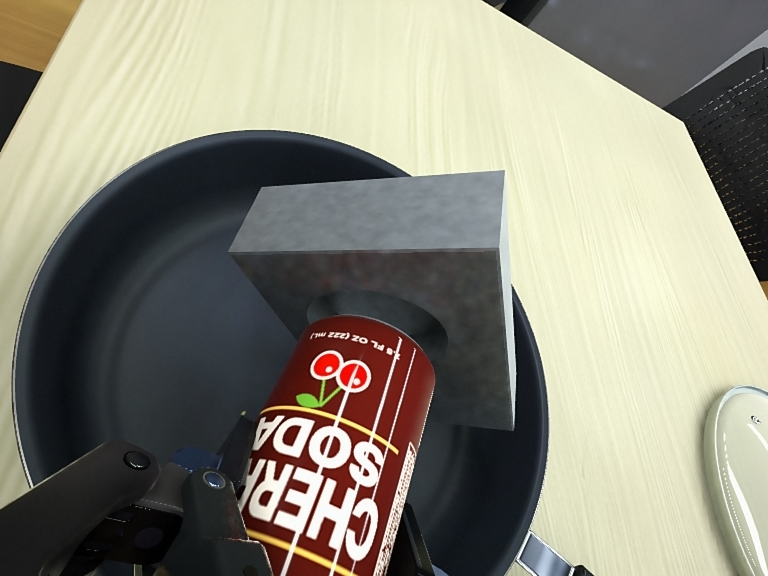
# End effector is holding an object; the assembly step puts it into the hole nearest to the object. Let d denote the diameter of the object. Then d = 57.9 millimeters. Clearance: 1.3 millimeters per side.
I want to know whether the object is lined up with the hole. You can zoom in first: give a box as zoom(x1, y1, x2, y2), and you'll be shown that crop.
zoom(160, 116, 620, 576)
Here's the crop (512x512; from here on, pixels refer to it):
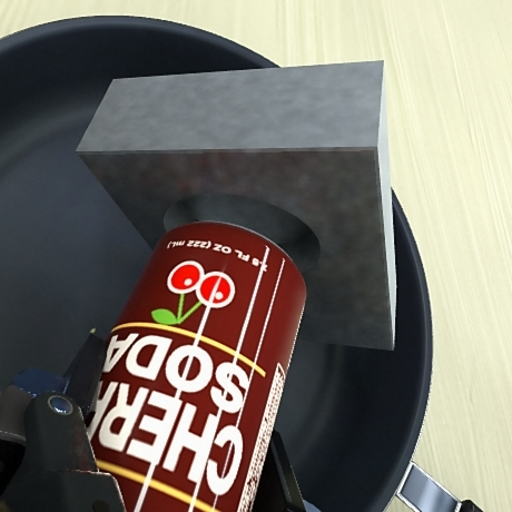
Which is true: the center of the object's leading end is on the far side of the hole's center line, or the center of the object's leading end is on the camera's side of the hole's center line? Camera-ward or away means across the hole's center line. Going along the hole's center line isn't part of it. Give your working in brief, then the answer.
Leading end at [234, 264], hole at [240, 240]
Gap along the axis ≈ 9.2 mm
Pushed straight in, it lands at [239, 243]
Its miss has a component of 3.2 px away from the camera
Scale that way ≈ 1.25 px/mm
Offset = 3.2 / 1.25 = 2.6 mm
=> Far side
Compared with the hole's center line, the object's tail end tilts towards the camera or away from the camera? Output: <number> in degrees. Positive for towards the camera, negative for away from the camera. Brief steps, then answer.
If it were straight, the object would be seen about 64° from end-on
It's seen about 58° from end-on
Its tail end leans 64 - 58 = 6° towards the camera, so its leading end points away from the camera
=> +6
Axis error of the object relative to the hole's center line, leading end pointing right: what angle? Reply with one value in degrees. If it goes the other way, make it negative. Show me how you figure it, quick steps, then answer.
Leading end at [234, 264]
50 mm back along its center line: [183, 393]
If it were straight, that would be at [199, 403]
The difference has a component of 17.5 px left
At about 3.18 px/mm, that's 17.5 / 3.18 = 5.5 mm
Its tail end leans asin(5.5 / 50) = 6° that way, so its leading end points right
=> +6
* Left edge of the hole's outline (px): [163, 221]
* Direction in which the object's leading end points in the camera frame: [0.29, -0.71, 0.64]
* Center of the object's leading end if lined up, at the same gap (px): [235, 261]
